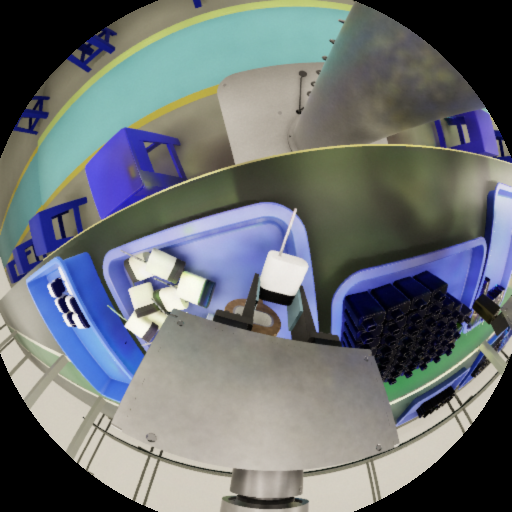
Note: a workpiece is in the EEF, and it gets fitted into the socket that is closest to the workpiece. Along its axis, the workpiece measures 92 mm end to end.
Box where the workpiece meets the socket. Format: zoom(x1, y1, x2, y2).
zoom(190, 190, 370, 370)
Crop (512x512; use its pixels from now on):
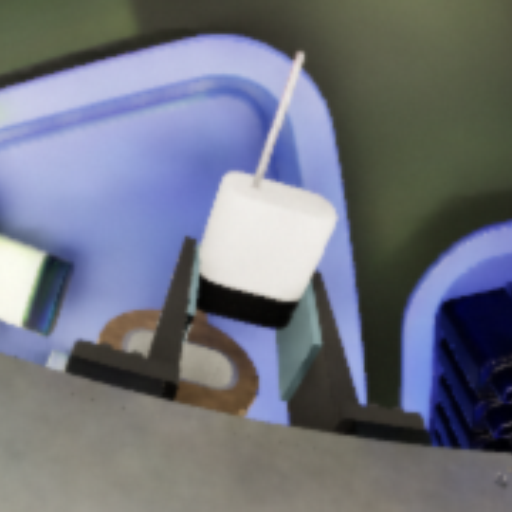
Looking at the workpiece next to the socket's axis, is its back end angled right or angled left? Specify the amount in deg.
1.2 deg left
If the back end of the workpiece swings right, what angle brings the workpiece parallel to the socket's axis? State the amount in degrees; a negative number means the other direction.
1.2
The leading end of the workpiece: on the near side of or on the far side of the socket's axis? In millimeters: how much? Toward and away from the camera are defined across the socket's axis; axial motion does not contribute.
8.9 mm to the far side
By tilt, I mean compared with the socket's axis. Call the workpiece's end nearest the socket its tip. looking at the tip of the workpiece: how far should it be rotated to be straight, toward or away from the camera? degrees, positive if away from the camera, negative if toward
-5.8°
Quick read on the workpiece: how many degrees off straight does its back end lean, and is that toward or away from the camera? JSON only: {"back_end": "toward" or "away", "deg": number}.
{"back_end": "toward", "deg": 5.8}
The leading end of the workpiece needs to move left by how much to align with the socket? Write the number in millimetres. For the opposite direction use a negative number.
11.8
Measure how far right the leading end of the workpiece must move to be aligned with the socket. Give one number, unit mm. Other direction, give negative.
-11.8
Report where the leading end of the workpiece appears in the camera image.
(238, 304)
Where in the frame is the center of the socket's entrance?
(180, 358)
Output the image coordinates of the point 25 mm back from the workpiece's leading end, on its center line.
(260, 249)
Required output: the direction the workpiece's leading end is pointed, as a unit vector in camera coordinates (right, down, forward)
[-0.26, 0.87, 0.42]
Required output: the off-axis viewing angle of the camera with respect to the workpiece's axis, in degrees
55.0
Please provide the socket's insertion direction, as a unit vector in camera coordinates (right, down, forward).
[-0.30, 0.89, 0.33]
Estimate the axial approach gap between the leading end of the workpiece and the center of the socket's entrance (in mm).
25.8
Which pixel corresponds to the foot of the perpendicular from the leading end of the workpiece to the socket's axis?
(202, 303)
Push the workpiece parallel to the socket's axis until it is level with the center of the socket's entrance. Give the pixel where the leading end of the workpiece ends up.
(214, 357)
